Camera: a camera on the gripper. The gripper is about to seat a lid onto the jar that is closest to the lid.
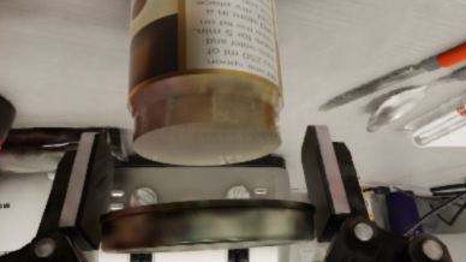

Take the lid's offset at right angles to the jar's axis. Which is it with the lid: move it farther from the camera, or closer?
Move it farther from the camera, 29 mm.
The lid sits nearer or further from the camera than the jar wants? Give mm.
Nearer, 29 mm.
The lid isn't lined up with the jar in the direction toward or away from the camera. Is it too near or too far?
Too near
